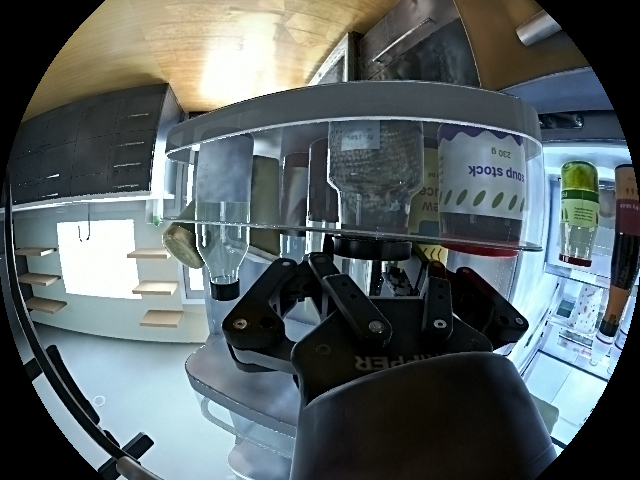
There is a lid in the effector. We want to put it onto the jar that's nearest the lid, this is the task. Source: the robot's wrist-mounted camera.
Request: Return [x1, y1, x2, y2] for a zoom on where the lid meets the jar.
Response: [320, 160, 450, 290]
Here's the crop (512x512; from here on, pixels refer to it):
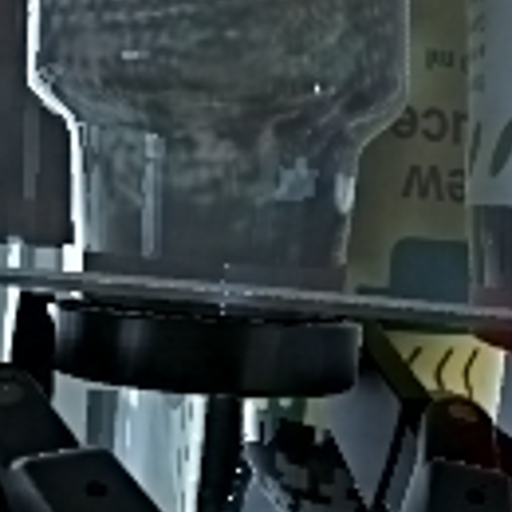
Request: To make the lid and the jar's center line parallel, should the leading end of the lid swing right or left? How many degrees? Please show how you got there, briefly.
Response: Leading end at (203,311)
10 mm back along its center line: (199,365)
If it were straight, that would be at (199,364)
The difference has a component of 0.8 px right
At about 5.34 px/mm, that's 0.8 / 5.34 = 0.1 mm
Its tail end leans asin(0.1 / 10) = 1° that way, so its leading end points left
=> Right, 1°
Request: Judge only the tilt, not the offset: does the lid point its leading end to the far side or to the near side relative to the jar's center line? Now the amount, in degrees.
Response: Far side, 5°
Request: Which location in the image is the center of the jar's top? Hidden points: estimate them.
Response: (205,298)
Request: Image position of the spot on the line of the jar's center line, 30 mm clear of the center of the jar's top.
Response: (190,454)
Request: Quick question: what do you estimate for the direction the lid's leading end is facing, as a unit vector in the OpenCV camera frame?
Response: [0.06, -1.00, -0.06]
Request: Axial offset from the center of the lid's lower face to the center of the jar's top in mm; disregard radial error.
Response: 2.3 mm
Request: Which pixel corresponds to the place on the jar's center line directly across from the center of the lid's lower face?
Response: (204,311)
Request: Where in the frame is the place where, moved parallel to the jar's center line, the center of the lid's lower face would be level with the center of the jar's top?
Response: (205,298)
